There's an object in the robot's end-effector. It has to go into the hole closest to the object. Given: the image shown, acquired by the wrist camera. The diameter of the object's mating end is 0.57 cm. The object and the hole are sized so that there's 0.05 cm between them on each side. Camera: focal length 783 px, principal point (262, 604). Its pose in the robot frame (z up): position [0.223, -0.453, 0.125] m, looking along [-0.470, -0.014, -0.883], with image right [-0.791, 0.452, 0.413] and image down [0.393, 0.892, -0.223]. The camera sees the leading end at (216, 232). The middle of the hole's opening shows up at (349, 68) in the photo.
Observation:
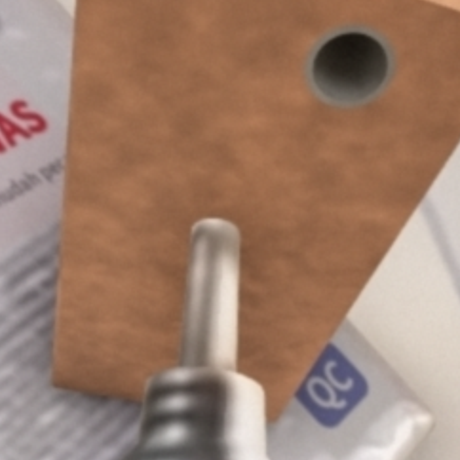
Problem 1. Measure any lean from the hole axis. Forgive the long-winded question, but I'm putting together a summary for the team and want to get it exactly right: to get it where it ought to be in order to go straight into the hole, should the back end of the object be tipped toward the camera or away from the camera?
Toward

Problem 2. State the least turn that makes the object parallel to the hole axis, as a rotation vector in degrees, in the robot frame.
[7, -4, -2]

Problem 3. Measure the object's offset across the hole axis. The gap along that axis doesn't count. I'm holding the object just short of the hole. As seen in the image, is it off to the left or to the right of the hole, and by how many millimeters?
To the left, 12.7 mm

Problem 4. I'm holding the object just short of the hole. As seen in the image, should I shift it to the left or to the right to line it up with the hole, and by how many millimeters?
To the right, 12.7 mm

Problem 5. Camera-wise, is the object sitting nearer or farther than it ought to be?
farther

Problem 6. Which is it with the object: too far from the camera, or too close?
Too far from the camera, 12.3 mm.

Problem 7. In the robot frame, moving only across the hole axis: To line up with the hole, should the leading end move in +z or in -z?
+z

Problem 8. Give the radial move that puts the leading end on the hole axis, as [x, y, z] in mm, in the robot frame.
[-5.4, 3.3, 16.5]

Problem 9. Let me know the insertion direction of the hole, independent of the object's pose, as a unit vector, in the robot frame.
[-0.52, -0.86, 0.00]

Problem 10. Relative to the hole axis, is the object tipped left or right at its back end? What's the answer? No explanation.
left

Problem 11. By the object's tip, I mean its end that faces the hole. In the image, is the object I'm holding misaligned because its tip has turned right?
Yes
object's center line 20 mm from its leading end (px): (203, 419)
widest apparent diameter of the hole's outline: 77 px
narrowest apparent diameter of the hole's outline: 67 px
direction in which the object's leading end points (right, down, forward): [0.06, -0.99, 0.11]
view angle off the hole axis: 41°
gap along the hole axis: 7.4 mm
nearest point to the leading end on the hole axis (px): (350, 135)
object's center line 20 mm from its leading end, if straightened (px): (208, 406)
